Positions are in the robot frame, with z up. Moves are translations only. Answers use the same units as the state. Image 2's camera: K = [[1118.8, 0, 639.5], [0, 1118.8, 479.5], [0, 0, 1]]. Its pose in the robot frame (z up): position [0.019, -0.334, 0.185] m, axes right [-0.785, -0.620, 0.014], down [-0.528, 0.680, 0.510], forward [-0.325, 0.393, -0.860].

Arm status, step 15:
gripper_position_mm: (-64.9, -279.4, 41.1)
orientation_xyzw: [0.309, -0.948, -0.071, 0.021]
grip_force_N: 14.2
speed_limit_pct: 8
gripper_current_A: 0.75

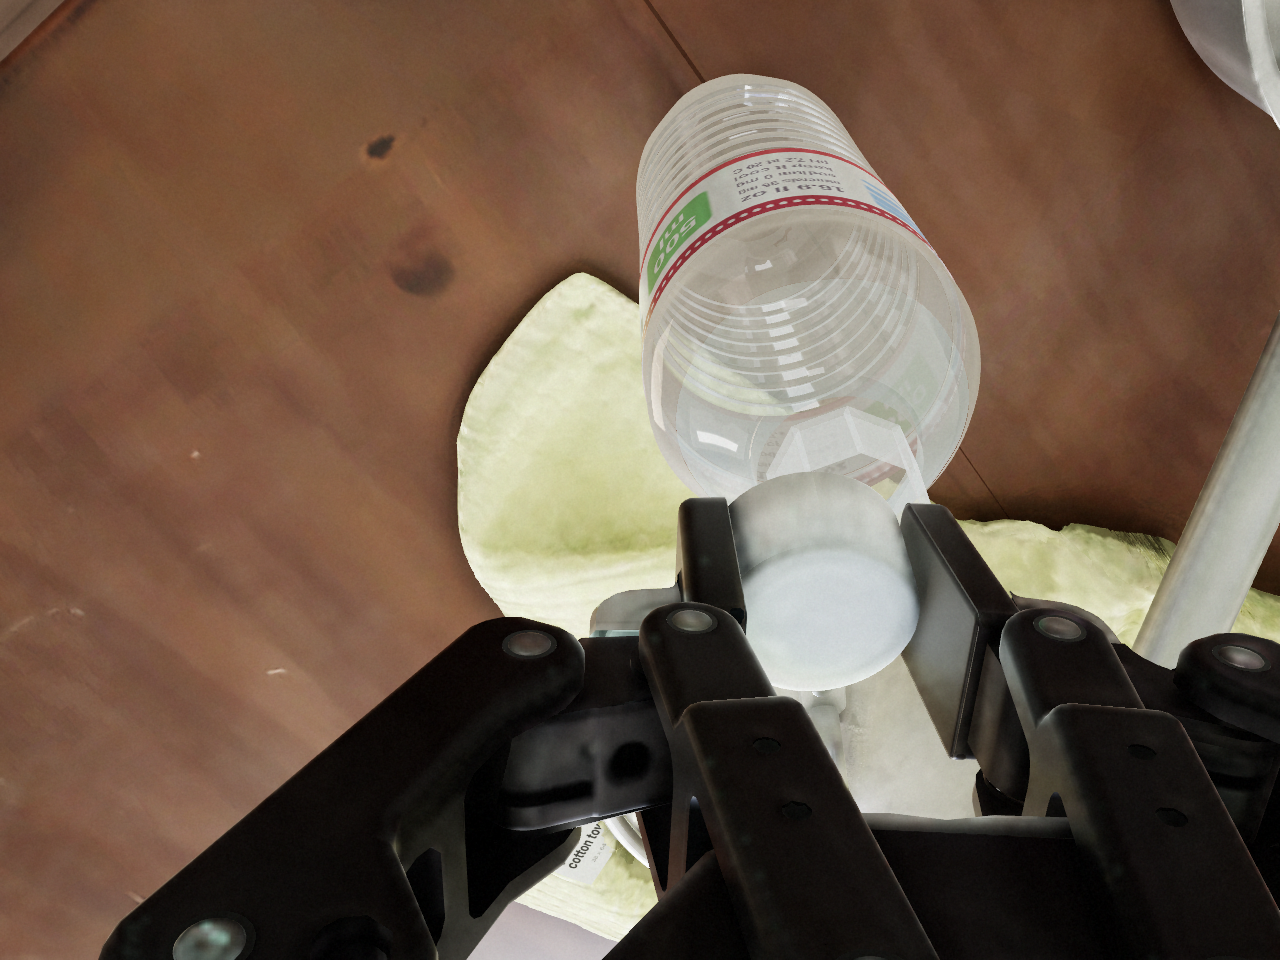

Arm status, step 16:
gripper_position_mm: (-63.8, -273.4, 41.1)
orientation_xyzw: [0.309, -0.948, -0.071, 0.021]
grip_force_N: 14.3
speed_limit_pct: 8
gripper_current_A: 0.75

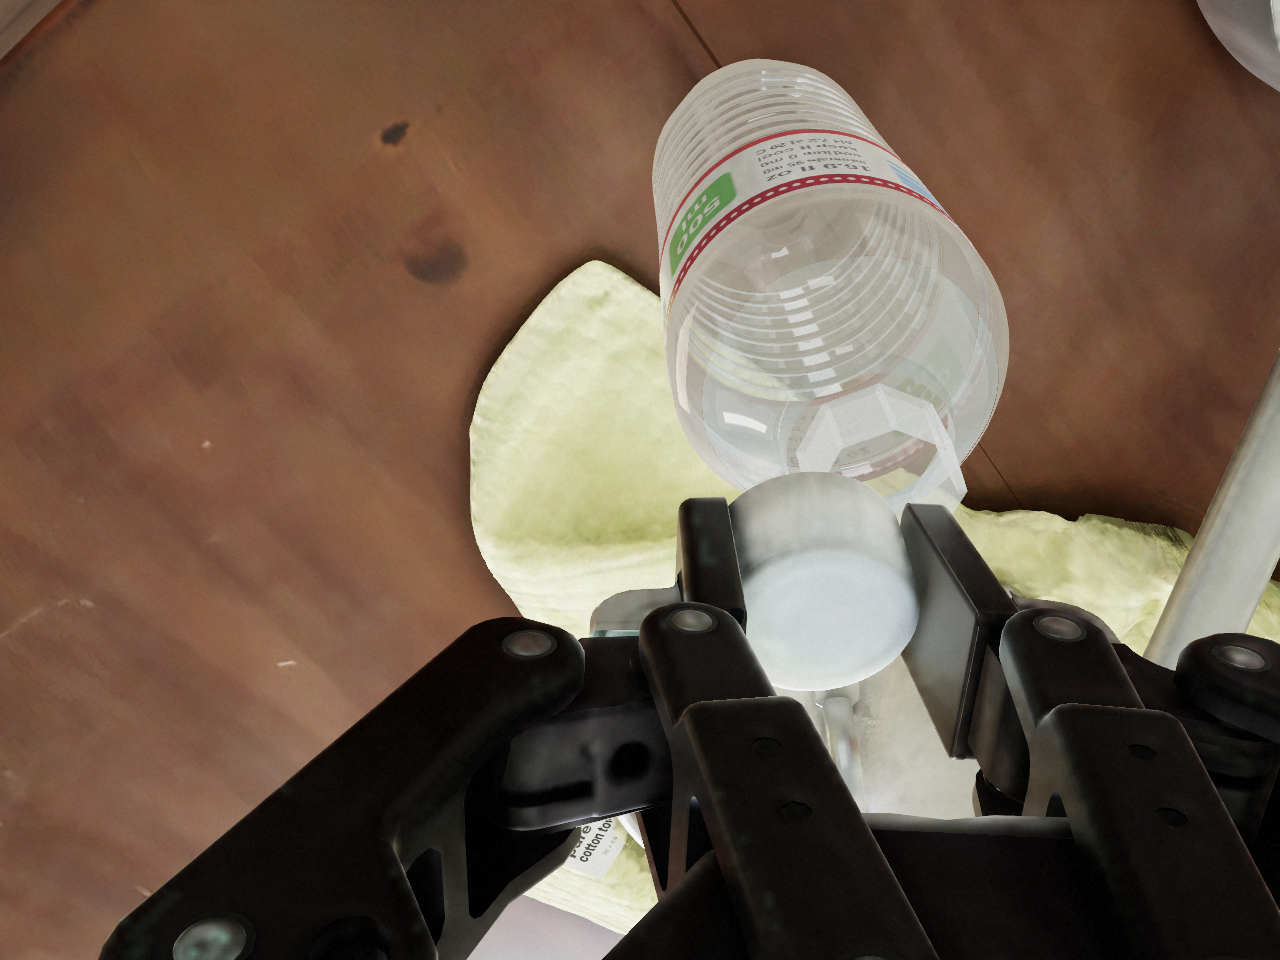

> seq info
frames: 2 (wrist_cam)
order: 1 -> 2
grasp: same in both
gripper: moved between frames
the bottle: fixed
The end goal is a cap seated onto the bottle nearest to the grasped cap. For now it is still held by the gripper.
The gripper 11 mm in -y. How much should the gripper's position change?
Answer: (0.0, -11.0, 0.0)
